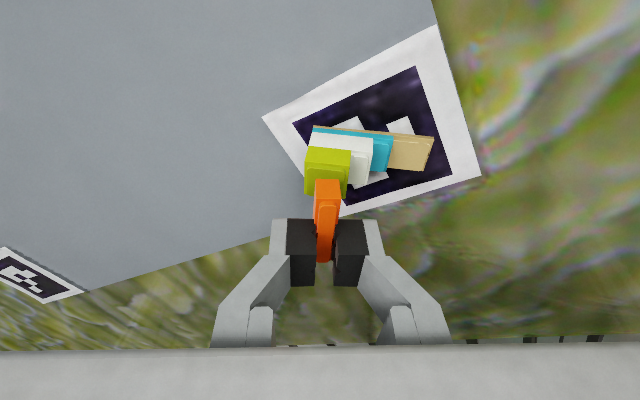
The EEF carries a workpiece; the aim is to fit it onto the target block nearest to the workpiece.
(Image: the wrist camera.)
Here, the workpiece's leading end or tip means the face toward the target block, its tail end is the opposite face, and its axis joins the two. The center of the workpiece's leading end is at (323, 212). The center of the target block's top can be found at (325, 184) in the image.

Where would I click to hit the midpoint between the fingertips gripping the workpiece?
(323, 227)
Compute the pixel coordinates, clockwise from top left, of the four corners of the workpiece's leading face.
(315, 178), (339, 179), (330, 240), (310, 240)
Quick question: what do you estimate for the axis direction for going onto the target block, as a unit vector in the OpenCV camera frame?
[0.13, -0.68, 0.72]
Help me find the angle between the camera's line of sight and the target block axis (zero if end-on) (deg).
41°
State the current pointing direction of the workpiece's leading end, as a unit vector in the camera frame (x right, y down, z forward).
[-0.04, -0.68, 0.73]
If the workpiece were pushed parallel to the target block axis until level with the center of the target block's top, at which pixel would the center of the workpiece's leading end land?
(325, 202)
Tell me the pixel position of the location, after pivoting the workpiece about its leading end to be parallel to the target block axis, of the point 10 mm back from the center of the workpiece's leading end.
(320, 233)
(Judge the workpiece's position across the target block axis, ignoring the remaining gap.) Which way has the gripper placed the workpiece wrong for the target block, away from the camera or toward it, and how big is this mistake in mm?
Away from the camera, 8.9 mm.
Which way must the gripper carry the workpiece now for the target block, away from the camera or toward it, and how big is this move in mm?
Toward the camera, 8.9 mm.
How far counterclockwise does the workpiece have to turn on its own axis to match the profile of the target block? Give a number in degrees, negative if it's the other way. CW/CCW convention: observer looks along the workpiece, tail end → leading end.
1
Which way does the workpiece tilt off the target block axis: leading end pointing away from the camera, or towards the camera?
Away
